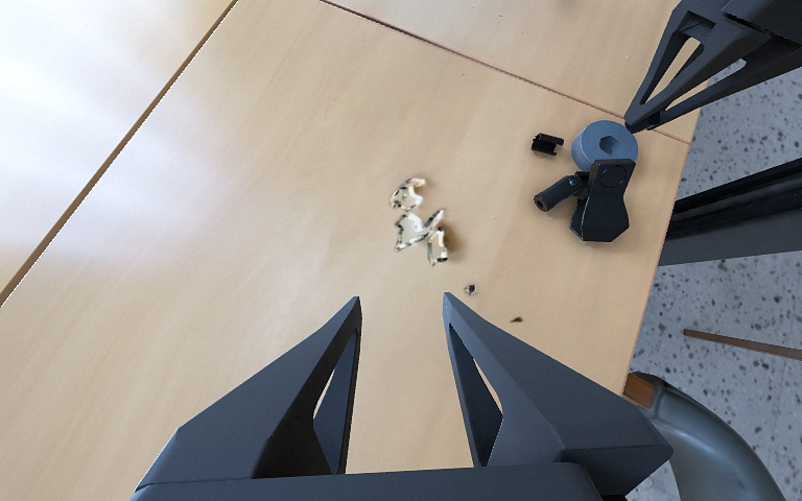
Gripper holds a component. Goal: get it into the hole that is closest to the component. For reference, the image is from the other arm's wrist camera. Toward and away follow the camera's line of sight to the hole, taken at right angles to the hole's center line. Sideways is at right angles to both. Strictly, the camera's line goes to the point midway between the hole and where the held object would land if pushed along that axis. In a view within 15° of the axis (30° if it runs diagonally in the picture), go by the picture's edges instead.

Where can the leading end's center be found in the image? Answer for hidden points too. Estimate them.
(632, 123)
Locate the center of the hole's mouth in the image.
(609, 144)
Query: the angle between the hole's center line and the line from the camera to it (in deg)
50.4
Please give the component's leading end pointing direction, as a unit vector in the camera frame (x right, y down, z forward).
[-0.18, 0.03, 0.98]
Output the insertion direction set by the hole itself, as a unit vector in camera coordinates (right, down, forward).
[0.00, 0.19, 0.98]
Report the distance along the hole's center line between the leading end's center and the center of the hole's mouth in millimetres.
30.9 mm
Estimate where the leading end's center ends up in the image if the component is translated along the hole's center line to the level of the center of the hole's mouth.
(605, 143)
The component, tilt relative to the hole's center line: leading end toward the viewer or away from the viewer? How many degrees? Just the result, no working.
3.4° toward
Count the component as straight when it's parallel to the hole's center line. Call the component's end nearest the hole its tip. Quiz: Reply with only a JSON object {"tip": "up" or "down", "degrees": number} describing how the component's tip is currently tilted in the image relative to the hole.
{"tip": "up", "degrees": 13.7}
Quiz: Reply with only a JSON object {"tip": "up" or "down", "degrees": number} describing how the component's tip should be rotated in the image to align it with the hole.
{"tip": "down", "degrees": 13.7}
